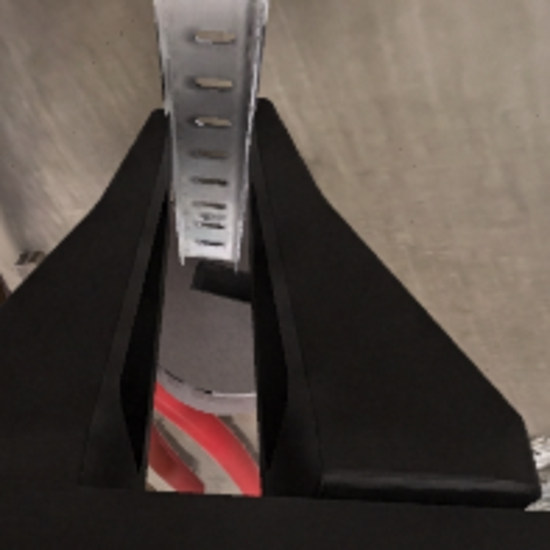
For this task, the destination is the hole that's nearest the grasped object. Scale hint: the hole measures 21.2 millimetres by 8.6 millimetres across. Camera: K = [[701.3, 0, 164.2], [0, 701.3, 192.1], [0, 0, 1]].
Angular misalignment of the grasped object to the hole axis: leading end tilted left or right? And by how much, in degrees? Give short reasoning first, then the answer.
Leading end at (209, 262)
50 mm back along its center line: (209, 189)
If it were straight, that would be at (214, 197)
The difference has a component of 5.6 px left
At about 4.5 px/mm, that's 5.6 / 4.5 = 1.2 mm
Its rear end leans asin(1.2 / 50) = 1° that way, so its leading end points right
Answer: right, 1°
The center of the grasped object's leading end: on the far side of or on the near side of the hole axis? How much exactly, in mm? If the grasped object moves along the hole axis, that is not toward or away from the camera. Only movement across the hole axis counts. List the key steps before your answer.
Leading end at (209, 262), hole at (232, 283)
Gap along the axis ≈ 15.9 mm
Pushed straight in, it lands at (208, 277)
Its miss has a component of 2.9 px to the far side
Scale that way ≈ 3.15 px/mm
Offset = 2.9 / 3.15 = 0.9 mm
Answer: far side, 0.9 mm
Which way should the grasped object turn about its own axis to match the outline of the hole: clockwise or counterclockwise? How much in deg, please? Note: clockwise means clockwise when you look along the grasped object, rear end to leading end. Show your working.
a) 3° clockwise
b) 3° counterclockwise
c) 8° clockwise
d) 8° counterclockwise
Across its leading end, its midline runs from (181, 259) to (237, 265)
Matched to the hole, that would run from (182, 255) to (237, 269)
So it's rolled about 8° counterclockwise
Answer: c
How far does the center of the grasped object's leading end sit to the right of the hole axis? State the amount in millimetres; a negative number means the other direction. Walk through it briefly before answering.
Leading end at (209, 262), hole at (232, 283)
Gap along the axis ≈ 15.9 mm
Pushed straight in, it lands at (208, 277)
Its miss has a component of 24.2 px left
Scale that way ≈ 3.26 px/mm
Offset = 24.2 / 3.26 = 7.4 mm
Answer: -7.4
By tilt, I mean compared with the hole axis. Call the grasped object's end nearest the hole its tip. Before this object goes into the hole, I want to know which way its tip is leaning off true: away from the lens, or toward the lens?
Toward the lens
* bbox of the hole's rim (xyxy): [195, 262, 269, 306]
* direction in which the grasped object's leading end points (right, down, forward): [0.06, 0.42, 0.91]
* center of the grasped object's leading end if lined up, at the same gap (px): (235, 269)
